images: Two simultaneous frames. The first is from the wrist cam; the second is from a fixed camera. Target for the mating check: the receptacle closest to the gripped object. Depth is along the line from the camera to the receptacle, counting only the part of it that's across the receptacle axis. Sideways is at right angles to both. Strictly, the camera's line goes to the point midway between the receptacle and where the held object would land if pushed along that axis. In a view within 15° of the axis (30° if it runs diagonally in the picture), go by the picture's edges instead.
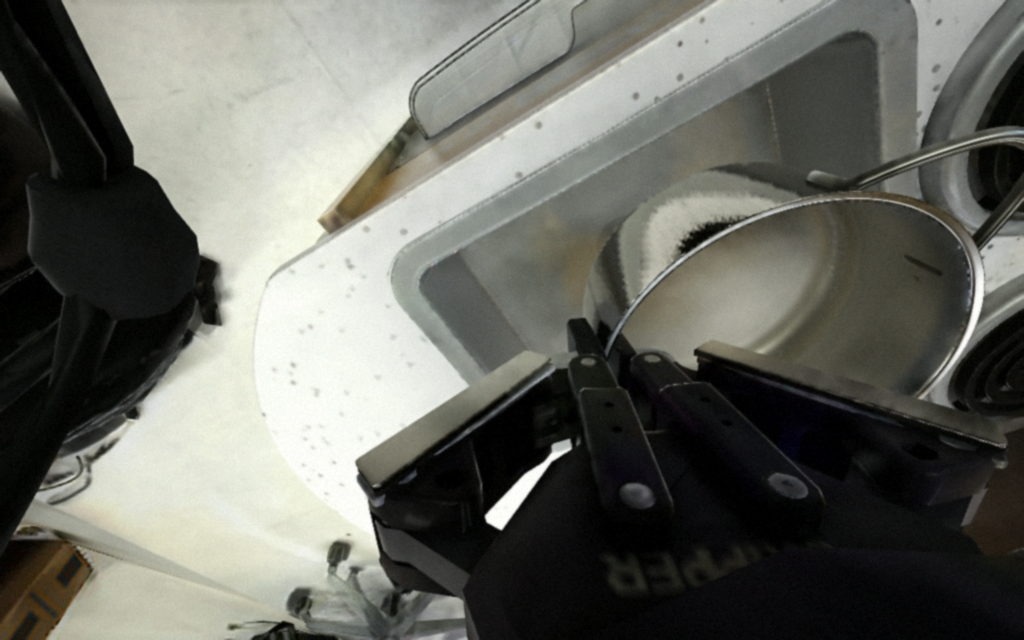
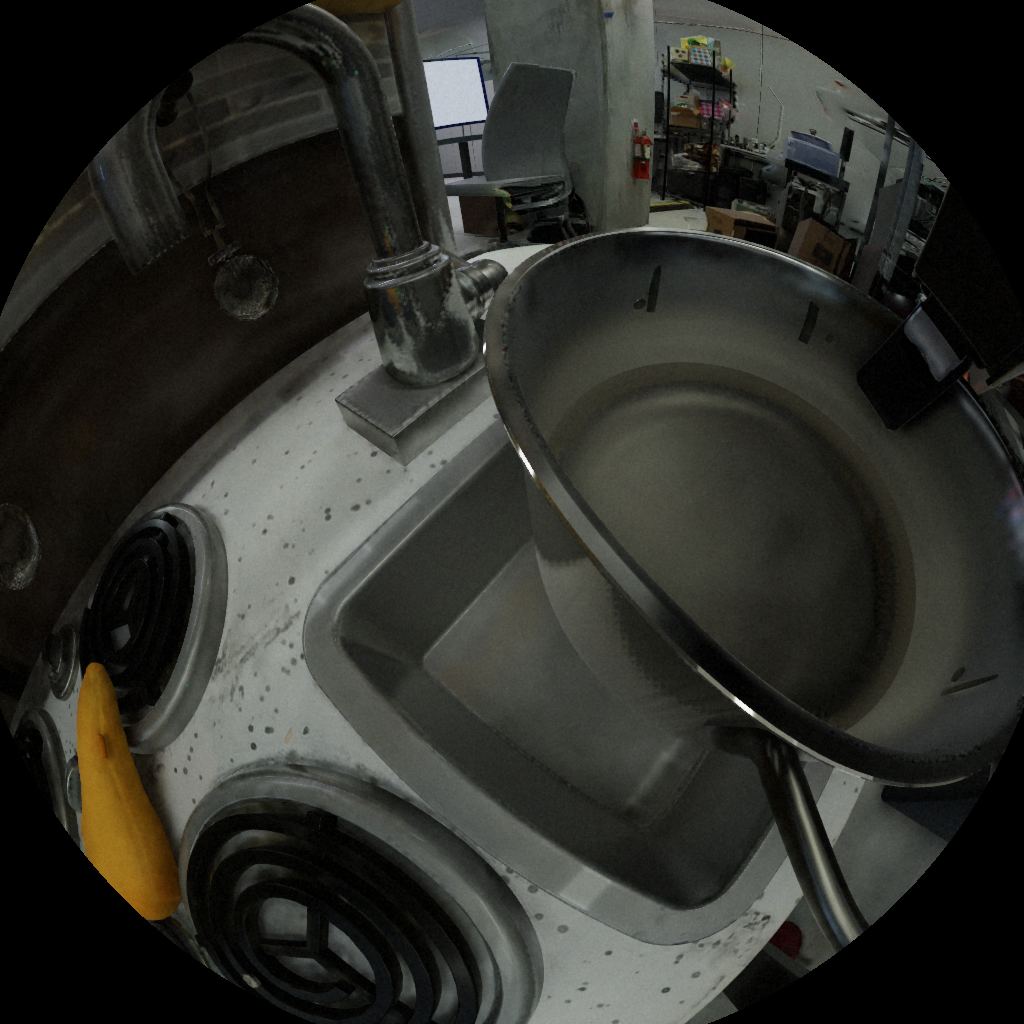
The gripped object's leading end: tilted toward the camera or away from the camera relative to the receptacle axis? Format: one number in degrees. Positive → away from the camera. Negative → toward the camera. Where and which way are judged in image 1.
1
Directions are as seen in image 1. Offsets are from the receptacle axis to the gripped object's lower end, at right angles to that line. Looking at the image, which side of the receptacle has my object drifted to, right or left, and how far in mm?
Right, 18 mm
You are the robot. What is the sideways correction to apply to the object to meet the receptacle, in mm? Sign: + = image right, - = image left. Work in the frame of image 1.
-18 mm
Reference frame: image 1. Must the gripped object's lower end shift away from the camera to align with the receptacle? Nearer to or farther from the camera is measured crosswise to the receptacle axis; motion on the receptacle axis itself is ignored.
yes
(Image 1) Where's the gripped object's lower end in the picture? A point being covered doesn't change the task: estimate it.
(703, 286)
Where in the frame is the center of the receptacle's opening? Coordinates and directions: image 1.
(661, 294)
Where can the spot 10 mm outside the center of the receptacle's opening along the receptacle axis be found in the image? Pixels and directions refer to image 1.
(667, 303)
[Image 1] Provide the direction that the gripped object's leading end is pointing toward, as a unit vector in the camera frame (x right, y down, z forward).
[-0.04, -0.57, 0.82]
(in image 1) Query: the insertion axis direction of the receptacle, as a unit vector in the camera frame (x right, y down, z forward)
[-0.06, -0.57, 0.82]
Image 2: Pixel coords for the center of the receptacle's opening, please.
(692, 521)
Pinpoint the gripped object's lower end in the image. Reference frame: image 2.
(740, 534)
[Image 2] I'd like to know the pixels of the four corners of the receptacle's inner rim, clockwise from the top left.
(322, 626), (637, 327), (873, 451), (700, 918)
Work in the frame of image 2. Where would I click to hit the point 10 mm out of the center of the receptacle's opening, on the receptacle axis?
(700, 505)
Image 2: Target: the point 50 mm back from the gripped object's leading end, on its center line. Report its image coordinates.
(832, 403)
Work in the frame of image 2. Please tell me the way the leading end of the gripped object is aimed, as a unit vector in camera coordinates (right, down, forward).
[0.07, 0.54, 0.84]
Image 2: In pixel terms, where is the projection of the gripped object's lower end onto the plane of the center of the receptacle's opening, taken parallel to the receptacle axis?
(708, 573)
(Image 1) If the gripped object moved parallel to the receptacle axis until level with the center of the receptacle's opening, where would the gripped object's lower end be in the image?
(681, 260)
